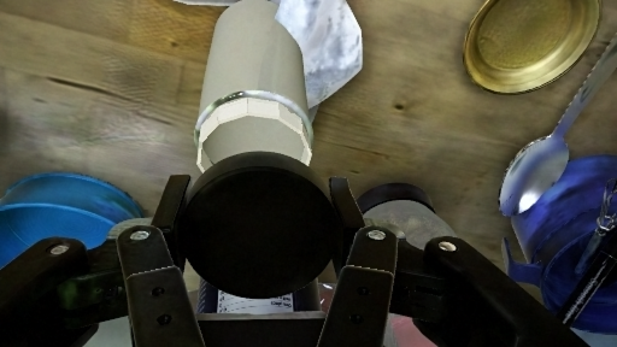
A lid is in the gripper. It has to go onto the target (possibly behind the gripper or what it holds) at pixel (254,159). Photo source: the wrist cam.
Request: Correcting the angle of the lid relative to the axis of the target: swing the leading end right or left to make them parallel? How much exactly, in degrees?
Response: 0°
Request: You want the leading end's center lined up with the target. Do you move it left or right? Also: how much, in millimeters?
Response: 2 mm left
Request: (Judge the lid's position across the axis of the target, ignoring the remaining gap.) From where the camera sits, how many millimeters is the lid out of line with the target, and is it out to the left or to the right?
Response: 2 mm, to the right
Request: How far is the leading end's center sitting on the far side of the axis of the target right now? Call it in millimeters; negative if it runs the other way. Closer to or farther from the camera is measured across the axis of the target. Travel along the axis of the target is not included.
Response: 0
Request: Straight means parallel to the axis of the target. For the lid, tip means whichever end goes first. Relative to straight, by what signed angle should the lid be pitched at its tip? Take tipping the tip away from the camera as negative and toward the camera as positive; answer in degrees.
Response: +17°
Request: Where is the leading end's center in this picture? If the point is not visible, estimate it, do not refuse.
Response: [260, 217]
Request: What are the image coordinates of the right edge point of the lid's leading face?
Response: [333, 216]
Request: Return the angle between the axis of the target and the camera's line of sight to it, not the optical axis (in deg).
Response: 41
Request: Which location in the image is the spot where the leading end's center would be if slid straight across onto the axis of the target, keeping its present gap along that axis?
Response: [254, 217]
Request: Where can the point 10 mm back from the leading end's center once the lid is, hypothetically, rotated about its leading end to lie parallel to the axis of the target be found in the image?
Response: [260, 240]
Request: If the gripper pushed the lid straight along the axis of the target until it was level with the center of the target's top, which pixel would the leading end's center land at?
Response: [259, 160]
